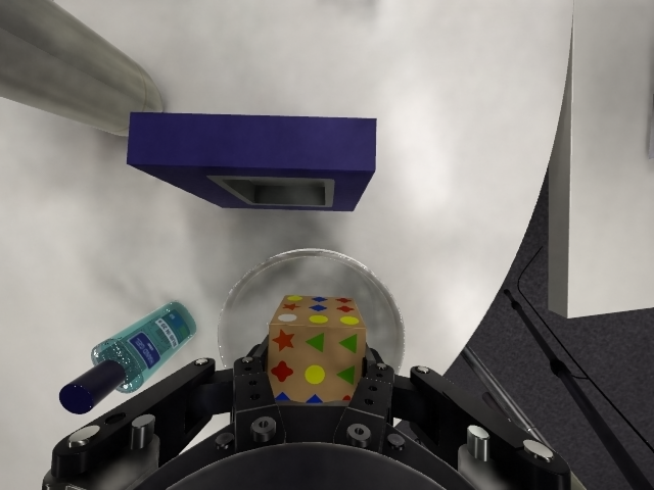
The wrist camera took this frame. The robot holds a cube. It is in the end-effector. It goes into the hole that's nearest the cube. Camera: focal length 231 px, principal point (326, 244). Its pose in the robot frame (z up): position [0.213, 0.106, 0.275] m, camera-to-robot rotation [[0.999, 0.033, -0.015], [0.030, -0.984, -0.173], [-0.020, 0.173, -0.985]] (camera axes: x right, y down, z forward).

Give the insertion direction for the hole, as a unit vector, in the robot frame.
[0.00, 0.98, -0.22]

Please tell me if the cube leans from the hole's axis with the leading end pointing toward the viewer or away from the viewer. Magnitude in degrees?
toward, 8°

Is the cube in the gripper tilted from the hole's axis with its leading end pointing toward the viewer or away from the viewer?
toward

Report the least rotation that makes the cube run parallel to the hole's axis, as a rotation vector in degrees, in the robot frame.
[-8, 0, 1]

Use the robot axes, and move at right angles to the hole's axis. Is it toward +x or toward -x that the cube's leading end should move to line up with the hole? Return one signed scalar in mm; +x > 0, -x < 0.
-26.7

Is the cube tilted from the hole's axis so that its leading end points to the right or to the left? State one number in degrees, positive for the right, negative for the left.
0
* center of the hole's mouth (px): (282, 194)
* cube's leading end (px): (318, 307)
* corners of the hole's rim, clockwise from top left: (218, 179), (324, 182), (325, 205), (253, 203)
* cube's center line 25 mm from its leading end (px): (317, 343)
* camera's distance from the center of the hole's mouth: 16.1 cm
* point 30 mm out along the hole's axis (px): (280, 239)
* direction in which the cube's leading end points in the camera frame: [0.04, -1.00, -0.08]
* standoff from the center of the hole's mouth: 74.0 mm
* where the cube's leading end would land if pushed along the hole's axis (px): (322, 196)
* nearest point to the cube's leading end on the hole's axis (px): (277, 306)
